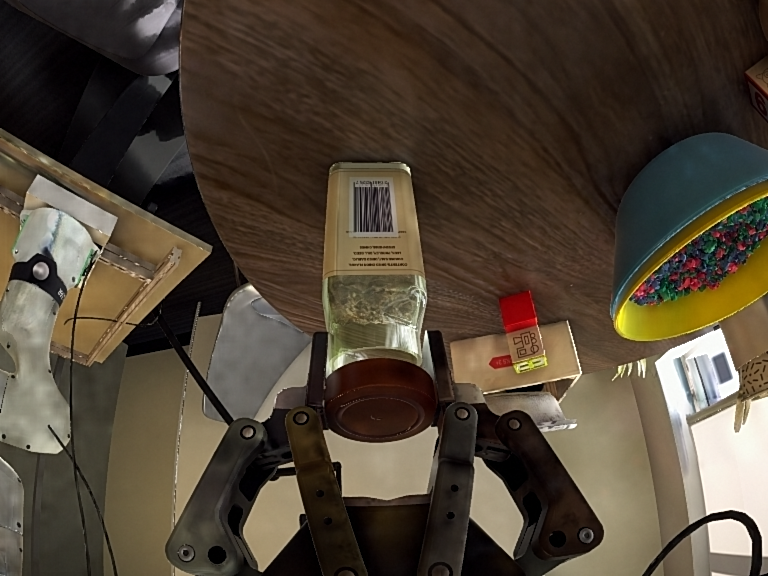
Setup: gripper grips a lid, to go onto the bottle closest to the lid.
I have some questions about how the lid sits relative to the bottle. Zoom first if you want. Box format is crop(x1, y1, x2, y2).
crop(280, 280, 480, 480)
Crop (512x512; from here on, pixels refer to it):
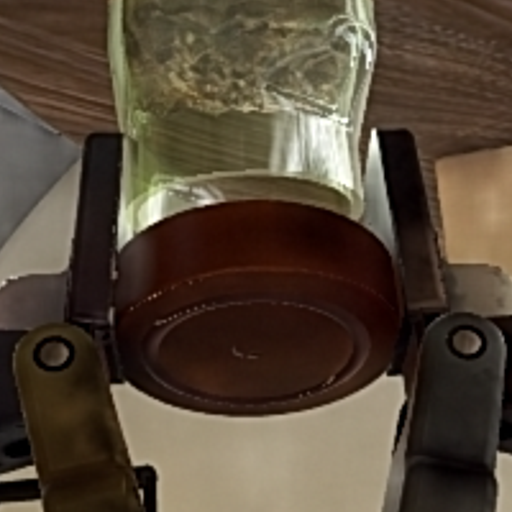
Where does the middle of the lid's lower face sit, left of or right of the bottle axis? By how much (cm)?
right, 0.06 cm
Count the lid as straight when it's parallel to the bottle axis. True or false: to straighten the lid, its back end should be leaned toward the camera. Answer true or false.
false
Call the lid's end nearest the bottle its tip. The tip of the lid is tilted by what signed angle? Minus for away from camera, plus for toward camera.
-17.6°
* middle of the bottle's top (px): (245, 216)
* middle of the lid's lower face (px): (252, 287)
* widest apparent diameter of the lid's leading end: 287 px
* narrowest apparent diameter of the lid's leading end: 159 px
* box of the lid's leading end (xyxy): [108, 199, 394, 357]
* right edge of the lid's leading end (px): (395, 278)
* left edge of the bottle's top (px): (125, 220)
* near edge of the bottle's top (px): (242, 169)
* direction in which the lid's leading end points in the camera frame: [-0.05, -0.65, 0.76]
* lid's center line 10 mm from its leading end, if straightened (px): (255, 349)
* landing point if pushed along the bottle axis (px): (249, 216)
